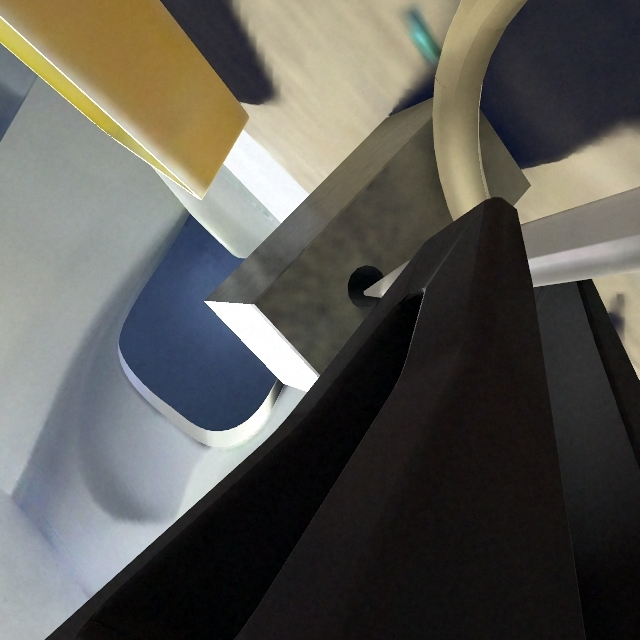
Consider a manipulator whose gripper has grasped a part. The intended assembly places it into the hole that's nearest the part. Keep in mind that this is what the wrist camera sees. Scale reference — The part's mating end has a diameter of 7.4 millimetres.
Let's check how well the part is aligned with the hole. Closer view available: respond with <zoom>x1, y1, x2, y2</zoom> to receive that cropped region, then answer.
<zoom>300, 240, 410, 350</zoom>
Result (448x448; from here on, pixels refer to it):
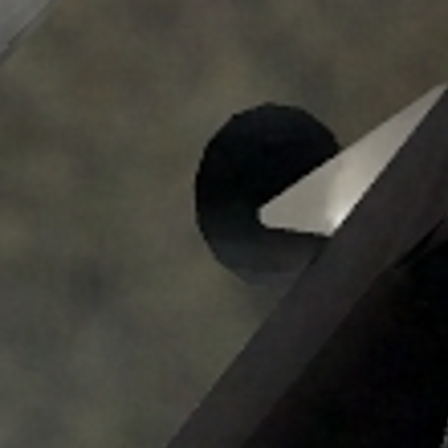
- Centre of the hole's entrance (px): x=274, y=195
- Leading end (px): x=269, y=215
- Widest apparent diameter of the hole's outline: 183 px
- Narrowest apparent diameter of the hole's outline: 157 px
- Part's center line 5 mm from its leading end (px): x=317, y=204
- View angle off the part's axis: 26°
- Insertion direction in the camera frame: [-0.44, -0.05, 0.90]
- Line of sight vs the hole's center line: 30°
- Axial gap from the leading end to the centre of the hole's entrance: 3 mm
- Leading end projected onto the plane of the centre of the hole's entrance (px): x=238, y=214
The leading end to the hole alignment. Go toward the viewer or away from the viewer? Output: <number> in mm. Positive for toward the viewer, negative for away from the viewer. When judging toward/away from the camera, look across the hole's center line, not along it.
-2
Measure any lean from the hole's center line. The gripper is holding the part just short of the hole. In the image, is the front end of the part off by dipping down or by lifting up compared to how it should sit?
down
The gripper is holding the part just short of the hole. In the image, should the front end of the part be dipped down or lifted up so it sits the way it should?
up
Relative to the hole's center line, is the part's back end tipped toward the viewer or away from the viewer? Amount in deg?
Toward, 5°
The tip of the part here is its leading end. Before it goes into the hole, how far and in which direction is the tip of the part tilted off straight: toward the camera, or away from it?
5° away from the camera
